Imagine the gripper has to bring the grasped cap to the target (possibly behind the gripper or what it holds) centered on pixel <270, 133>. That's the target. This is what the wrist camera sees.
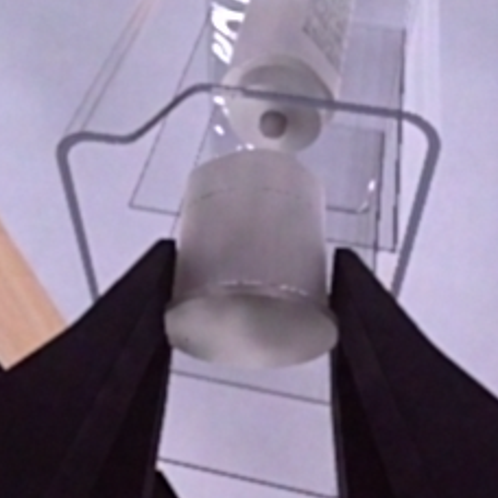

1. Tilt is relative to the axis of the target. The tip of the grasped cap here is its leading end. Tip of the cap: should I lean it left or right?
Right.

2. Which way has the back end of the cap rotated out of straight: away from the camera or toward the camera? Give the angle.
Away from the camera, 4.4°

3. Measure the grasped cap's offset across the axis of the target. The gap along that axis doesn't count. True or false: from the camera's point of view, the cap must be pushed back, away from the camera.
True

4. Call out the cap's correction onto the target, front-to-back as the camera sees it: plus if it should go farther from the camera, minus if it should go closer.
+3.2 mm
